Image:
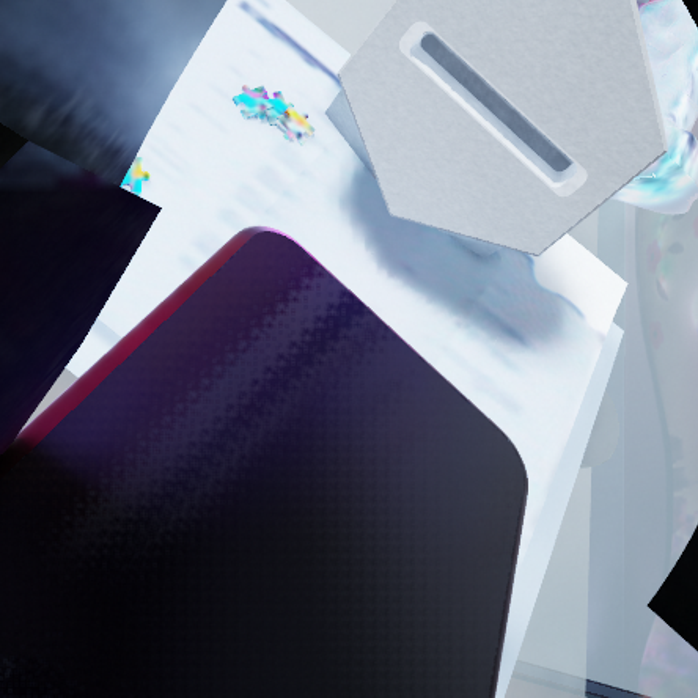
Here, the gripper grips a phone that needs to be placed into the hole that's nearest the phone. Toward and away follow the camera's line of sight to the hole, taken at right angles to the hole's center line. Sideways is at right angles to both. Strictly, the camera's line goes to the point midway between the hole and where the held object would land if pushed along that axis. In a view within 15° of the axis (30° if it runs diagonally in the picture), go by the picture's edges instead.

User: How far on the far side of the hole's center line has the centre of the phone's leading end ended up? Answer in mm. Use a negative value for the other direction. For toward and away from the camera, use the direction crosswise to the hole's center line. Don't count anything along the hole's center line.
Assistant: +3

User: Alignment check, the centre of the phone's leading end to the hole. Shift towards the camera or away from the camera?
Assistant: towards

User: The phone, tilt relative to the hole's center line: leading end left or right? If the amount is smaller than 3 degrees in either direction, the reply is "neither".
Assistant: neither

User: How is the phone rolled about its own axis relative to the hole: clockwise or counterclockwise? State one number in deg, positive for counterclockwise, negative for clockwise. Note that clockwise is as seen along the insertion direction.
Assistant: -1

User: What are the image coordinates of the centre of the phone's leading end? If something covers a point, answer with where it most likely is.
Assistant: x=392, y=344

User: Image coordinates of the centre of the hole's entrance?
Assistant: x=493, y=110

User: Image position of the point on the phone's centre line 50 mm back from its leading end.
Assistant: x=305, y=516

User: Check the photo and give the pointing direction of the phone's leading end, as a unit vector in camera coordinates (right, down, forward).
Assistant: [0.34, -0.44, 0.83]

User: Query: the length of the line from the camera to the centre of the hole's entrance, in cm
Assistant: 30.3 cm

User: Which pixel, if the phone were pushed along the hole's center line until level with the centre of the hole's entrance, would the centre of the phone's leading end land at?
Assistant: x=501, y=123
